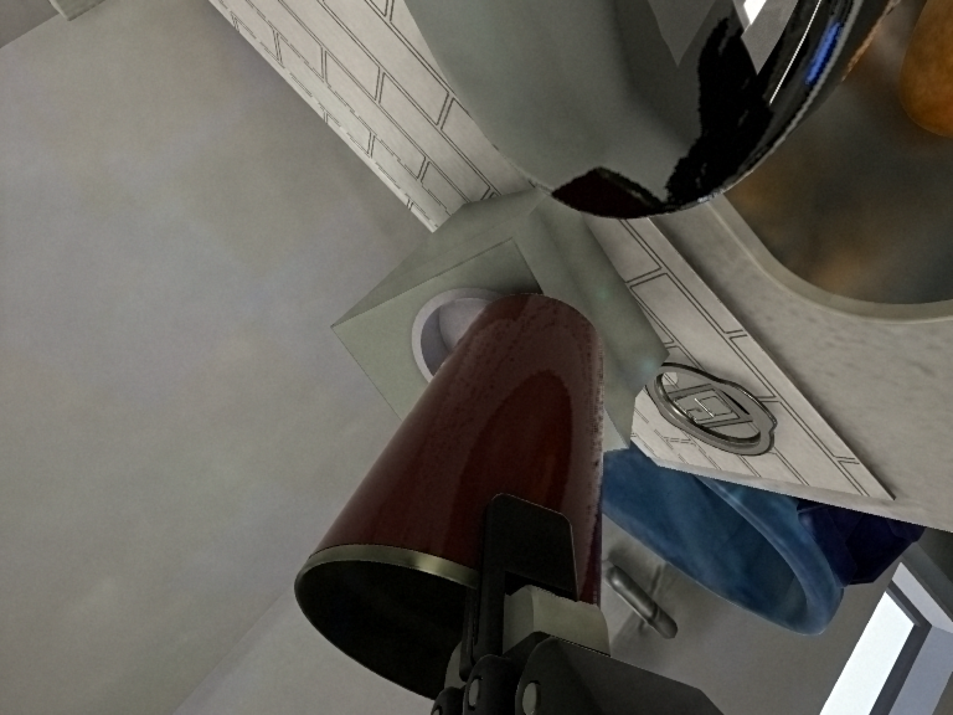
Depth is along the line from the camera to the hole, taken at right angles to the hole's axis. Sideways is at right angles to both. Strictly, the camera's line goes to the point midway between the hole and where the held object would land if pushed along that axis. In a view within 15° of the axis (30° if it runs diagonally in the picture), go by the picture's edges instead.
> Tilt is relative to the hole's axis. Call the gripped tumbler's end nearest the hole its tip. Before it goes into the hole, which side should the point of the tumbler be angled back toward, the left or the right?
It should be angled back toward the right.

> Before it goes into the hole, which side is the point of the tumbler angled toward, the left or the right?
It's angled toward the left.

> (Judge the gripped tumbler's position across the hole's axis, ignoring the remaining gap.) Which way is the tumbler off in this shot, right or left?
It's off to the right.

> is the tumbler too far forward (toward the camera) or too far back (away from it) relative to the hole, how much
too far forward, 25.3 mm

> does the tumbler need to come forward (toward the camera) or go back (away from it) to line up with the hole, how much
back, 25.3 mm

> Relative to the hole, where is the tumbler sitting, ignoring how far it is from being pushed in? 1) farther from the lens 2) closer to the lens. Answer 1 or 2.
2
